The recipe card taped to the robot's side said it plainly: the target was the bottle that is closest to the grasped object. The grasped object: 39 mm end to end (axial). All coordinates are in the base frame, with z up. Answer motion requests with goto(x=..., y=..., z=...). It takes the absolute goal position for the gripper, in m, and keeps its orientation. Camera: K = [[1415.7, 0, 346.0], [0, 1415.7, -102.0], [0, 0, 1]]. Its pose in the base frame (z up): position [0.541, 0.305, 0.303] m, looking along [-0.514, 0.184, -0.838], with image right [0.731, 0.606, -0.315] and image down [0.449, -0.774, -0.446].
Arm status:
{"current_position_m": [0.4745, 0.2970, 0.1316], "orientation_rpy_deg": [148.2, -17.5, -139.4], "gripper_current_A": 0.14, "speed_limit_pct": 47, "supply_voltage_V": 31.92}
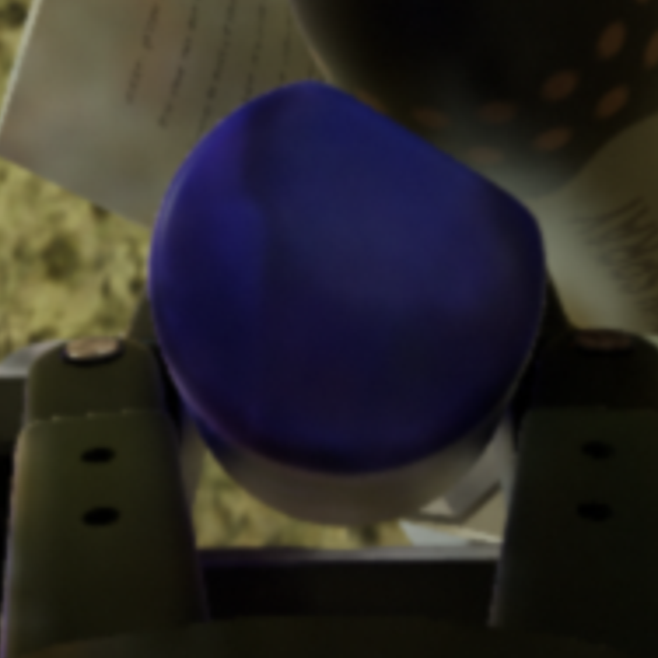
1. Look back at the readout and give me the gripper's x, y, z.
[0.4745, 0.2970, 0.1316]
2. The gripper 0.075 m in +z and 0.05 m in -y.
goto(x=0.4745, y=0.2470, z=0.2066)
